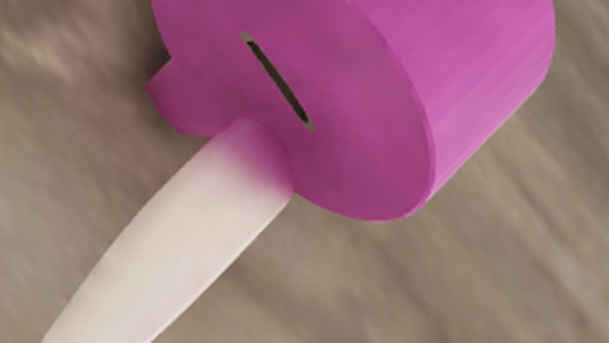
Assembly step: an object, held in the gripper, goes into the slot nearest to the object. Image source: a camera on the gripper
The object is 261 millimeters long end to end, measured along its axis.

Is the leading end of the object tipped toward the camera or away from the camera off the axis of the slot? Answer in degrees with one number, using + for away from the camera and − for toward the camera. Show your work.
If it were straight, the object would be seen about 64° from end-on
It's seen about 51° from end-on
Its tail end leans 64 - 51 = 13° toward the camera, so its leading end points away from the camera
Answer: +13
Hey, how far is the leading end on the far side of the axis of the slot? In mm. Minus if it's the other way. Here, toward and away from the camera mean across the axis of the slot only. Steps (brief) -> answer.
Leading end at (279, 139), slot at (279, 81)
Gap along the axis ≈ 7.3 mm
Pushed straight in, it lands at (308, 112)
Its miss has a component of 0.4 px toward the camera
Scale that way ≈ 2.87 px/mm
Offset = 0.4 / 2.87 = 0.1 mm
Answer: -0.1
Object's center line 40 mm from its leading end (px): (135, 297)
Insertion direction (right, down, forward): [0.71, -0.64, 0.30]
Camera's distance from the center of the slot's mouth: 19.2 cm
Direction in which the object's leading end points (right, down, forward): [0.60, -0.61, 0.52]
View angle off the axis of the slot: 62°
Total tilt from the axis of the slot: 14°
